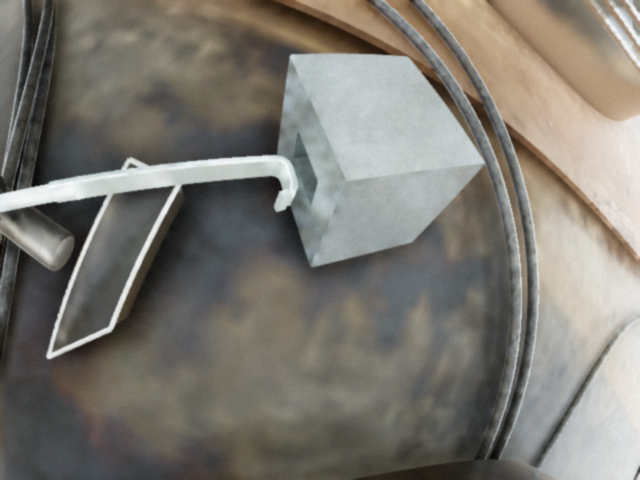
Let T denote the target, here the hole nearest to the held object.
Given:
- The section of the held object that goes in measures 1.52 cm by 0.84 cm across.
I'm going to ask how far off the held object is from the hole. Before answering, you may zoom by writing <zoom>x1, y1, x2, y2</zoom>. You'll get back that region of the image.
<zoom>100, 40, 340, 280</zoom>
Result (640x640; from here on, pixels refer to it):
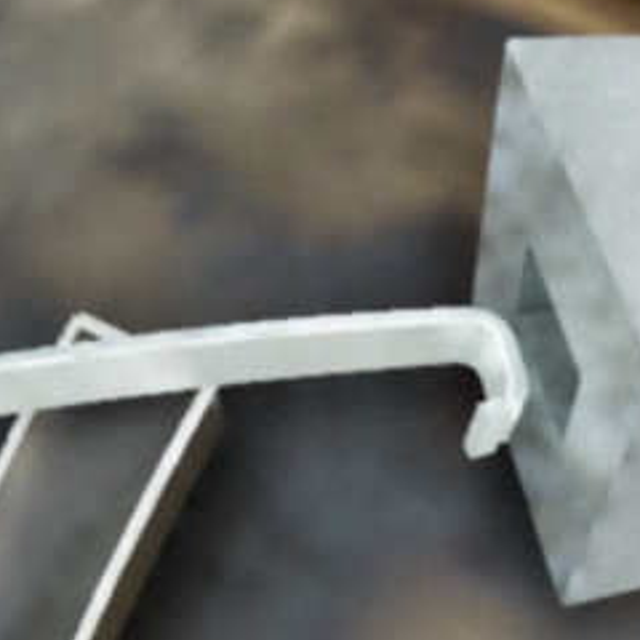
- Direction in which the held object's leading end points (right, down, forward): [0.90, -0.14, 0.41]
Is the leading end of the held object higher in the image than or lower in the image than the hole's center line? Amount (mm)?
3 mm lower
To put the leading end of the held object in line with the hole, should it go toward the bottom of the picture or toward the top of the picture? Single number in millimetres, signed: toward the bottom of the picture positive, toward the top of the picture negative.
-3
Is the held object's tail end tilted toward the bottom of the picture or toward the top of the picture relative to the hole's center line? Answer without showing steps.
Up
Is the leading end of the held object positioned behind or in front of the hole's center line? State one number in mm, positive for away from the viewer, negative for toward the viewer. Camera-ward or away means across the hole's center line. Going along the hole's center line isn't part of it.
6
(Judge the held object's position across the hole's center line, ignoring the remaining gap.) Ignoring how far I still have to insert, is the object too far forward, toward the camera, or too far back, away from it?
It's too far back.
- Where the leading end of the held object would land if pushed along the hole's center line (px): (535,373)
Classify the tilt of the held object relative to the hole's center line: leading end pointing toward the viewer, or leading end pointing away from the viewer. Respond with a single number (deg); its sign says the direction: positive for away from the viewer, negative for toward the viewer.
7
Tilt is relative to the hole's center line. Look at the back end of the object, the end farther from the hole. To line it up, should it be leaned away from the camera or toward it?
Away
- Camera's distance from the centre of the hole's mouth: 9.2 cm
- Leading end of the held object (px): (513,377)
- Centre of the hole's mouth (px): (545,341)
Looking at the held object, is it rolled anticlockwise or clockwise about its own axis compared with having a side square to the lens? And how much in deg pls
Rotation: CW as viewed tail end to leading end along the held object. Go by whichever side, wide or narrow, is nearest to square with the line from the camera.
35° anticlockwise
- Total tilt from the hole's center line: 8°
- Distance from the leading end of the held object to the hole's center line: 7 mm
